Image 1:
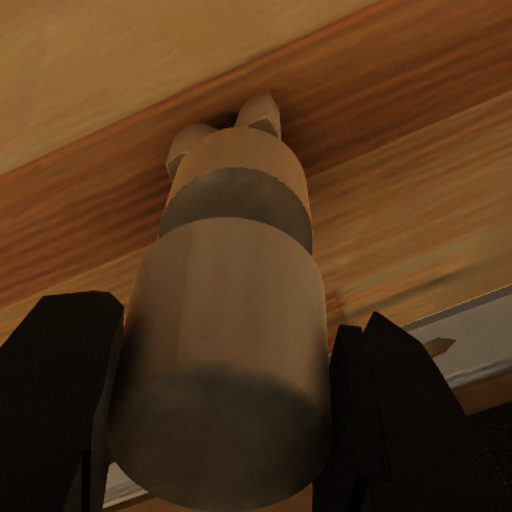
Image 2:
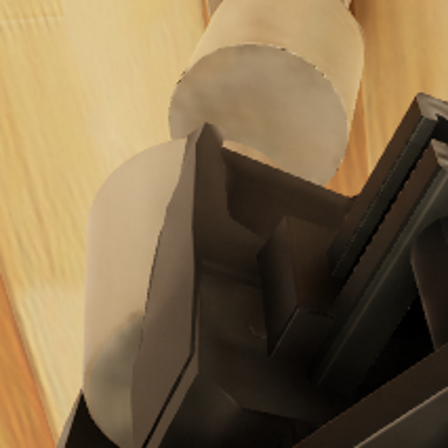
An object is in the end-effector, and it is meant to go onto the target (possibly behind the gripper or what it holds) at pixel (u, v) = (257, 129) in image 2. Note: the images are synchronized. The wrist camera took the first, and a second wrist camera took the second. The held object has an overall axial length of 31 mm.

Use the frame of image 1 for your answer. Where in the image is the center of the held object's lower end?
(228, 292)

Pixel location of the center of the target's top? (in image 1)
(235, 243)

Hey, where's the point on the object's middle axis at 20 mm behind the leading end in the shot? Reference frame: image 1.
(221, 386)

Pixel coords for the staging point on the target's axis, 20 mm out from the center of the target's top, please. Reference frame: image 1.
(231, 285)

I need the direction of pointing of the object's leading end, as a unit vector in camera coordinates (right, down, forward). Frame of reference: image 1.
[0.07, -0.68, 0.73]

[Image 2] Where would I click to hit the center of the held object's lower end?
(196, 225)

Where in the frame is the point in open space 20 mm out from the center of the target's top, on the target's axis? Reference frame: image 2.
(234, 193)

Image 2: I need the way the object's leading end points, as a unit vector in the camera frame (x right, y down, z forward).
[-0.11, -0.63, 0.77]

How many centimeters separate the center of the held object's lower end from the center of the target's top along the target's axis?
3.0 cm

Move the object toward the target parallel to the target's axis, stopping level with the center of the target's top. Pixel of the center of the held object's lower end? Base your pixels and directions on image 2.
(237, 123)

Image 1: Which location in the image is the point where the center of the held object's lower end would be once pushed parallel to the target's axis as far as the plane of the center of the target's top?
(234, 226)
